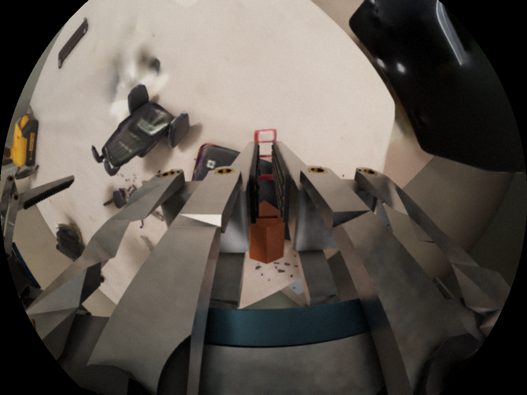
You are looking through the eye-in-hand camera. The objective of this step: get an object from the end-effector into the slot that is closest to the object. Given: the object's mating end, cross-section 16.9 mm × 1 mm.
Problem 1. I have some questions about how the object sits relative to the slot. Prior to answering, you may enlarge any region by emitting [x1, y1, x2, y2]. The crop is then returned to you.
[190, 90, 340, 240]
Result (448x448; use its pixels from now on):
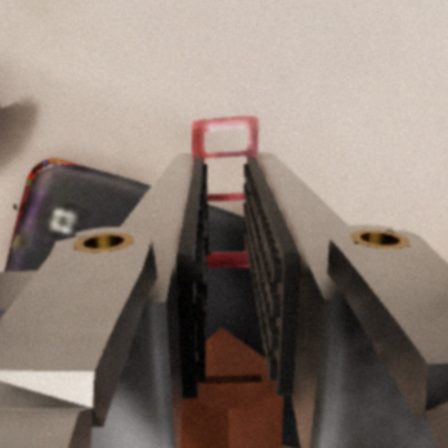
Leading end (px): (224, 267)
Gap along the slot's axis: 34.0 mm
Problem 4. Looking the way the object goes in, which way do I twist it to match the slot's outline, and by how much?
Counterclockwise, 5°
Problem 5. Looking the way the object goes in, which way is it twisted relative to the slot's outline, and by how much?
Clockwise, 5°
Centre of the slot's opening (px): (225, 379)
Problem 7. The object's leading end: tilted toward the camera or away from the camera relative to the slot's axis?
Away
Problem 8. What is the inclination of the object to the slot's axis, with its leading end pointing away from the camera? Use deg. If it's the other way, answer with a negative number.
+8
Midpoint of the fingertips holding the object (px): (225, 198)
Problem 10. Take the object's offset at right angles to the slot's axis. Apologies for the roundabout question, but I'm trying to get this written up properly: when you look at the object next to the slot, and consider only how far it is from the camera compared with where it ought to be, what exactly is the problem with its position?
It's too close to the camera
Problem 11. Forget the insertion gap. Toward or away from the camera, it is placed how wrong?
Too much toward the camera
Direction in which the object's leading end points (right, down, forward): [0.03, 0.88, 0.46]
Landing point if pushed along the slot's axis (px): (226, 384)
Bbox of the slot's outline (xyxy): [189, 374, 262, 384]
